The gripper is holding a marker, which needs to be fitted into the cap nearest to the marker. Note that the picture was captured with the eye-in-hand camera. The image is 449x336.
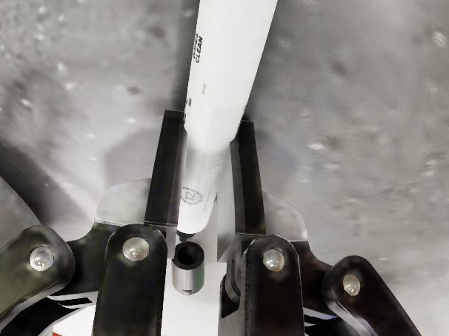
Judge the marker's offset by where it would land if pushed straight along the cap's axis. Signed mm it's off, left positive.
2.1 mm
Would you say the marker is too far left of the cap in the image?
Yes
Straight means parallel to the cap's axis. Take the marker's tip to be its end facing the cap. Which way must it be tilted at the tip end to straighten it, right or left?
right
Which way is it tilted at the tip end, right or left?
left
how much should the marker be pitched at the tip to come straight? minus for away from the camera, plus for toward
+3°
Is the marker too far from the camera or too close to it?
Too far from the camera, by 2.3 mm.
